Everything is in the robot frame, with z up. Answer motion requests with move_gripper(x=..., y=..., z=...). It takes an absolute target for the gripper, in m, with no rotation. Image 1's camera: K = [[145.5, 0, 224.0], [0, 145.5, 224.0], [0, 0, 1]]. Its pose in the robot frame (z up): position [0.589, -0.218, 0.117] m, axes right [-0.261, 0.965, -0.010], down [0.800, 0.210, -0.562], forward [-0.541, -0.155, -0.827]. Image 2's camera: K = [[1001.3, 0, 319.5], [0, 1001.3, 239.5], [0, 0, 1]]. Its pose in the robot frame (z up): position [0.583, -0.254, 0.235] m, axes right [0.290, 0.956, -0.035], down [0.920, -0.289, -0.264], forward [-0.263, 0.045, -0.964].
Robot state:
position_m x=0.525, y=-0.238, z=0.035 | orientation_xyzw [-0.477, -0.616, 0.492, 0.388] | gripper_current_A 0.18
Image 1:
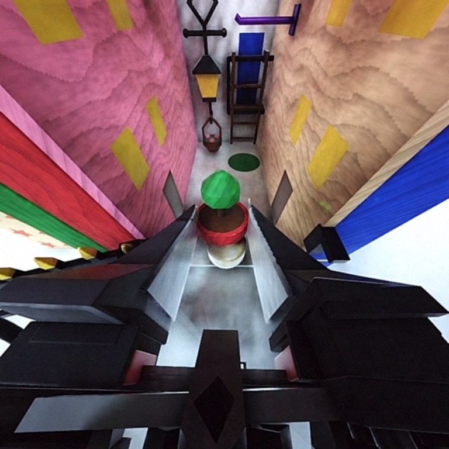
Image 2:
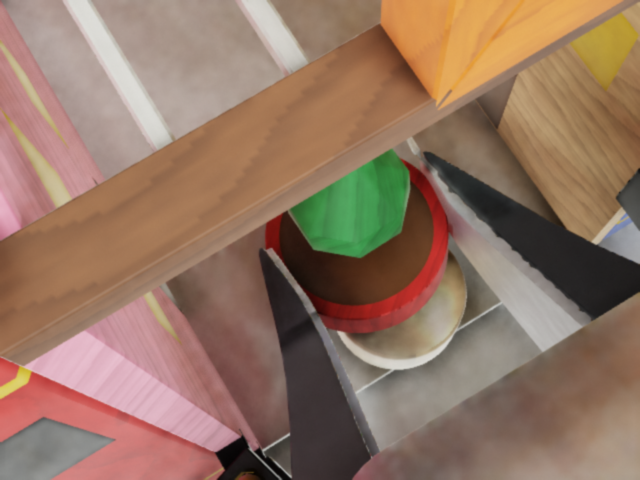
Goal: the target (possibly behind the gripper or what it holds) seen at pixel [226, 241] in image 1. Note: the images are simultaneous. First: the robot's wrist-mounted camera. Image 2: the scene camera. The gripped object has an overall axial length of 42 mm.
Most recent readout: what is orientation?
[-0.477, -0.616, 0.492, 0.388]
